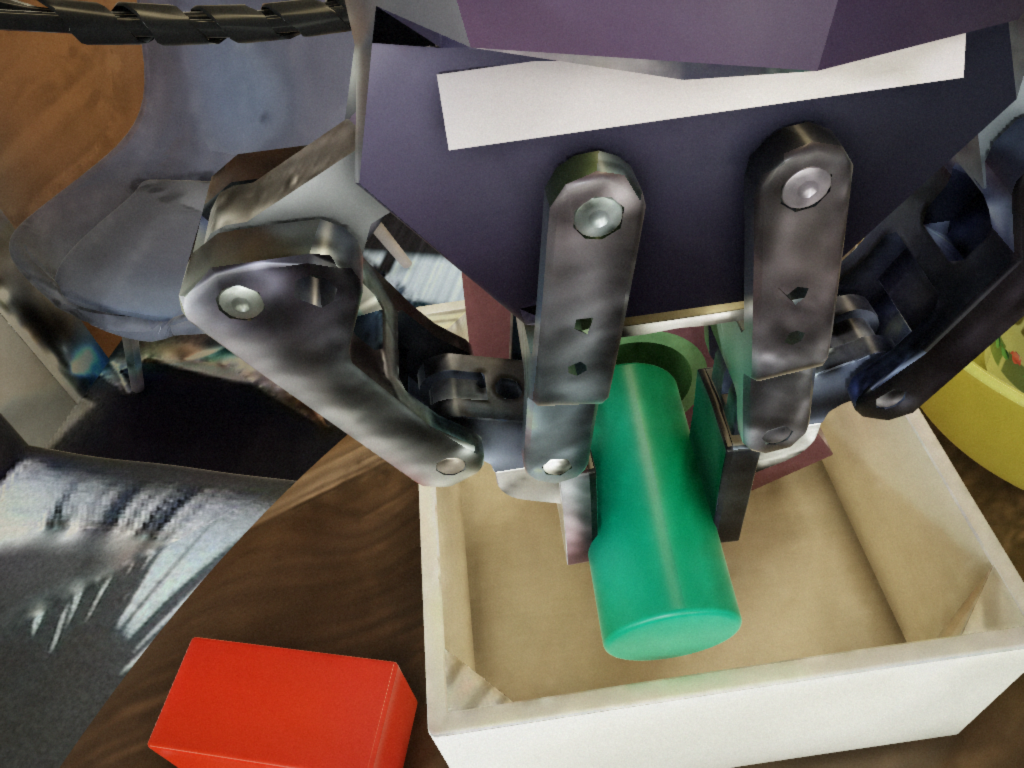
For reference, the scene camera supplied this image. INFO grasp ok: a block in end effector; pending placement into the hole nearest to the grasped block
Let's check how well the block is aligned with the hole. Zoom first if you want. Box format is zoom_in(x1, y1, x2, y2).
zoom_in(350, 288, 830, 768)
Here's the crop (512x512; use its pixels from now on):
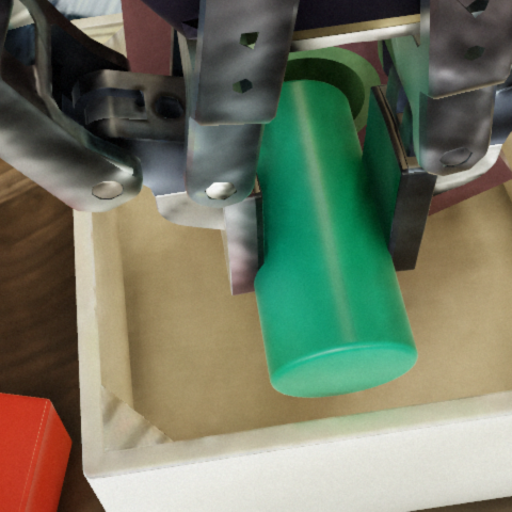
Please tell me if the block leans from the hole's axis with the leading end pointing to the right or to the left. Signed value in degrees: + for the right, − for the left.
1
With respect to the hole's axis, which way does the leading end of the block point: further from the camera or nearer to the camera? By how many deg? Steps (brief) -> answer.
If it were straight, the block would be seen about 51° from end-on
It's seen about 56° from end-on
Its tail end leans 56 - 51 = 5° further from the camera, so its leading end points nearer to the camera
=> 5° nearer
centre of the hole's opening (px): (293, 108)
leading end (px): (287, 115)
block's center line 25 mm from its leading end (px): (310, 209)
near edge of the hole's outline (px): (281, 61)
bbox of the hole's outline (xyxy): [222, 57, 364, 153]
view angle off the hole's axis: 51°
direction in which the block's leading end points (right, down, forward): [-0.12, -0.80, 0.59]
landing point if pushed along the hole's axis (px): (285, 110)
